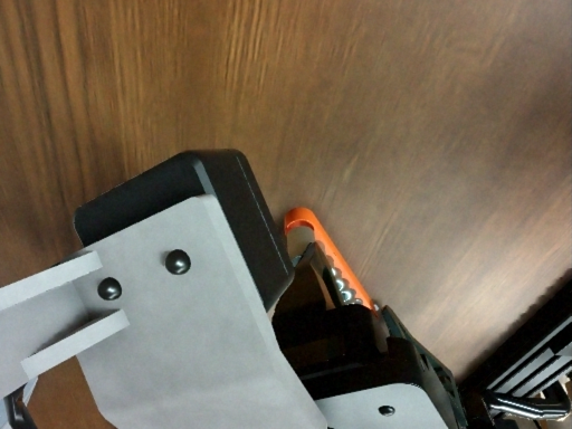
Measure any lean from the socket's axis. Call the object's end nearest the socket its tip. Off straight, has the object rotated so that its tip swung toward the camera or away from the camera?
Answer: Toward the camera
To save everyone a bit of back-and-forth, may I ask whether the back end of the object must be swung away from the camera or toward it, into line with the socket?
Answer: Toward
